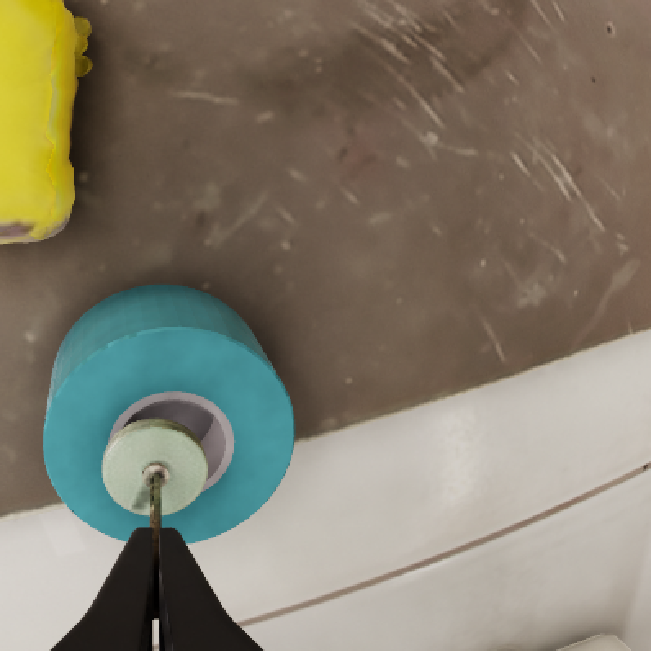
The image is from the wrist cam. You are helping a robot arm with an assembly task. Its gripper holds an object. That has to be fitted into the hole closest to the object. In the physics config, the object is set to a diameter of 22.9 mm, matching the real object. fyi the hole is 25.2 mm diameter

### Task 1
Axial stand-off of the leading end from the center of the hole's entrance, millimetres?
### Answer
5 mm
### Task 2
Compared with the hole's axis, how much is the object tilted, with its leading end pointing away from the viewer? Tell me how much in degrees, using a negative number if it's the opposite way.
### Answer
+2
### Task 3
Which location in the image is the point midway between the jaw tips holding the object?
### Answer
(155, 552)
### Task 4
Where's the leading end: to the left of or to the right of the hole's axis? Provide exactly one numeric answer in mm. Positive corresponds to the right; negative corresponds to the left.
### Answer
-4
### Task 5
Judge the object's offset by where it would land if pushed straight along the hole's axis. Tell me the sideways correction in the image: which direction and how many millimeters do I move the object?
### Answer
Right, 4 mm
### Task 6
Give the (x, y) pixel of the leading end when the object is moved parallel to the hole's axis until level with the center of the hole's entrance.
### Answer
(152, 450)
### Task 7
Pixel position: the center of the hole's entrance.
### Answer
(171, 448)
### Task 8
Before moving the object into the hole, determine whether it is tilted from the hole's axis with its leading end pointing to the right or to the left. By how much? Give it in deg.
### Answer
1° right
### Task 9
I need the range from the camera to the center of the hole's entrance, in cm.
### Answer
14.9 cm
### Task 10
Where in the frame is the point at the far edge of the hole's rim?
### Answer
(178, 493)
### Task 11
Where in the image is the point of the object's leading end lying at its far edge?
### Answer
(161, 504)
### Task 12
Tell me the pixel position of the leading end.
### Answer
(154, 462)
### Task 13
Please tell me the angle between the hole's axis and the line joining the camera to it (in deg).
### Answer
32
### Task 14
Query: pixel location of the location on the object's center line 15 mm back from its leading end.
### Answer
(158, 500)
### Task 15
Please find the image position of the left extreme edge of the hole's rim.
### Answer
(117, 458)
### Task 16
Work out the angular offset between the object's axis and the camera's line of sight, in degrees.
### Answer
31
